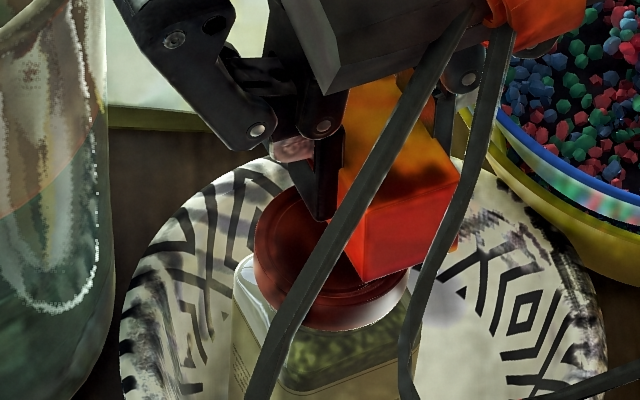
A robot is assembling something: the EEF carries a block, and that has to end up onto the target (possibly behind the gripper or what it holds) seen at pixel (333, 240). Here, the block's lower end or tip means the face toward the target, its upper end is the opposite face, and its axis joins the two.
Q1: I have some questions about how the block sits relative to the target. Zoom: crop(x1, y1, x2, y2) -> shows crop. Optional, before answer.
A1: crop(180, 60, 520, 400)
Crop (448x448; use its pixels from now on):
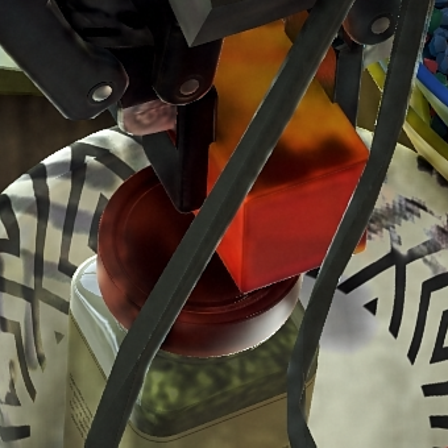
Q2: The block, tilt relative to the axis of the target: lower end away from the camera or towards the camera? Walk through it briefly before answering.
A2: If it were straight, the block would be seen about 36° from end-on
It's seen about 41° from end-on
Its upper end leans 41 - 36 = 5° away from the camera, so its lower end points towards the camera
Answer: Towards
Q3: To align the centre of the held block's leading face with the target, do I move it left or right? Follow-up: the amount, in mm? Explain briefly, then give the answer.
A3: Lower end at [242, 173], target at [202, 237]
Gap along the axis ≈ 8.2 mm
Pushed straight on, it lands at [239, 196]
Its miss has a component of 31.2 px right
Scale that way ≈ 4.77 px/mm
Offset = 31.2 / 4.77 = 6.5 mm
Answer: 6.5 mm left
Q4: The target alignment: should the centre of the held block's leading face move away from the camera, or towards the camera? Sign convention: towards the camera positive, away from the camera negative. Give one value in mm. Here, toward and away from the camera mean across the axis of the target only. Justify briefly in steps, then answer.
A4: Lower end at [242, 173], target at [202, 237]
Gap along the axis ≈ 8.2 mm
Pushed straight on, it lands at [239, 196]
Its miss has a component of 45.7 px away from the camera
Scale that way ≈ 3.89 px/mm
Offset = 45.7 / 3.89 = 11.7 mm
Answer: 11.7
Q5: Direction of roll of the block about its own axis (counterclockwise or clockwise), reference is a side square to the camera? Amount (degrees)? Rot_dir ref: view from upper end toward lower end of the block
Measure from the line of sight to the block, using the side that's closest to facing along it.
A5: 27 degrees counterclockwise
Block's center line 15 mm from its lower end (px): [244, 125]
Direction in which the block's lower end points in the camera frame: [-0.01, 0.65, 0.76]
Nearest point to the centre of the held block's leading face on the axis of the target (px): [205, 215]
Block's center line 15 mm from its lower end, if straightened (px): [248, 130]
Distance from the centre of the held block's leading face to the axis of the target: 13.5 mm
